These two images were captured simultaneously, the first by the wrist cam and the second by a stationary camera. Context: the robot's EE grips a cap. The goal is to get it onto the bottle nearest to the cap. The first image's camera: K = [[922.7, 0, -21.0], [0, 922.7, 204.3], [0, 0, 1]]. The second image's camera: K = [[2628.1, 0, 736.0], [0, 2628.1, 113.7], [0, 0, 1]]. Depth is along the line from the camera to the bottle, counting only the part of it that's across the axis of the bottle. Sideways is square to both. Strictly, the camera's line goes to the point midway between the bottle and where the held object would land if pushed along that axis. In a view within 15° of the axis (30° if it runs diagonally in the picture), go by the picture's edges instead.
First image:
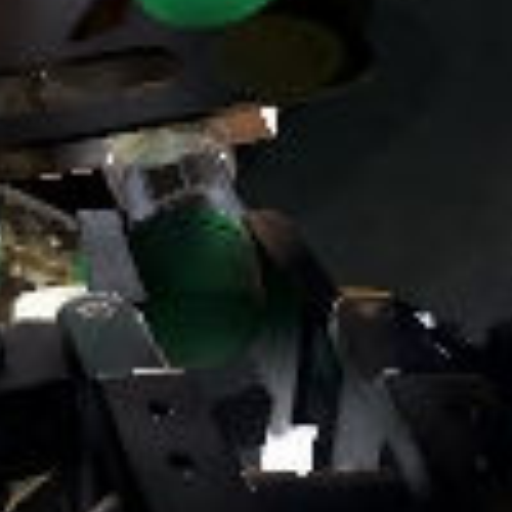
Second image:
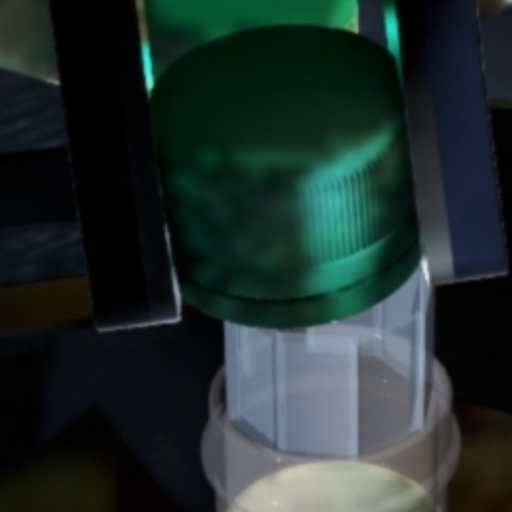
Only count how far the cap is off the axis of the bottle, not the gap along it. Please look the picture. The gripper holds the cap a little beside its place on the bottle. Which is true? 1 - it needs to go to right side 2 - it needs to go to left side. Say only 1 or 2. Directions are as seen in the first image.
1
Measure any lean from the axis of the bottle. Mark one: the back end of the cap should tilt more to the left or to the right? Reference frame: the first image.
right
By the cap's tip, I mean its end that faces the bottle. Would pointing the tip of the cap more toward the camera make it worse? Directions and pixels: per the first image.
Yes
